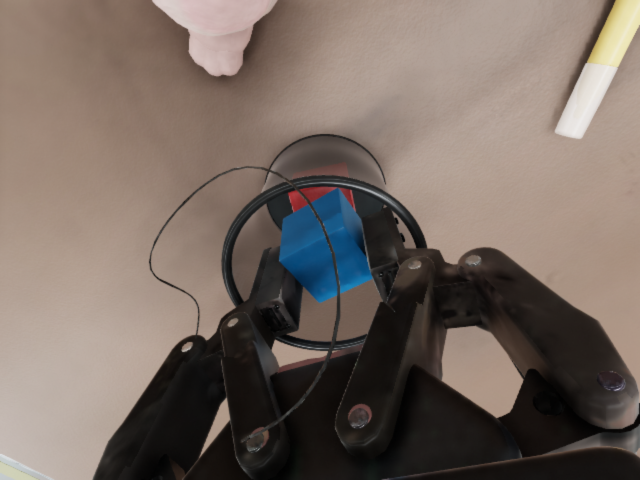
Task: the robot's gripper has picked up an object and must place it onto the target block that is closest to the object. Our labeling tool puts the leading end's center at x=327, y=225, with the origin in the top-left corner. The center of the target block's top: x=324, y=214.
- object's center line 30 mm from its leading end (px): x=330, y=262
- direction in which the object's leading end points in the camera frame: [-0.03, -0.61, 0.79]
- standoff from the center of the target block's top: 15 mm
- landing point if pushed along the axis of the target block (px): x=327, y=213

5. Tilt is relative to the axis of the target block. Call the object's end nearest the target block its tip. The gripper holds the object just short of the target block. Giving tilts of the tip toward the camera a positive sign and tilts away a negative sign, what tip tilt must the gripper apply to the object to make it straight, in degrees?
-8°

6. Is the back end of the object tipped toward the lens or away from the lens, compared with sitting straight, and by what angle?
Away from the lens, 8°

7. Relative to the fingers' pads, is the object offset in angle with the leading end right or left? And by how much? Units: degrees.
0 degrees

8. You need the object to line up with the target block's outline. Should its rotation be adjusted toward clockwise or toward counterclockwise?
It should be adjusted toward clockwise.

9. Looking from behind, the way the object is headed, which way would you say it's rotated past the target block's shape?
Counterclockwise.

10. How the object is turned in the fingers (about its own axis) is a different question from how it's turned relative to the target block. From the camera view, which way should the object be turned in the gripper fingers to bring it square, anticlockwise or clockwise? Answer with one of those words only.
clockwise

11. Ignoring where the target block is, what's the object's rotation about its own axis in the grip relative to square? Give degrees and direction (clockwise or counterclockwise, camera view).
11° counterclockwise

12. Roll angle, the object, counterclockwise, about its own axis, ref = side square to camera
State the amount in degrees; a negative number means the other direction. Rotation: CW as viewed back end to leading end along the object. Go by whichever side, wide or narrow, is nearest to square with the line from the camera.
+28
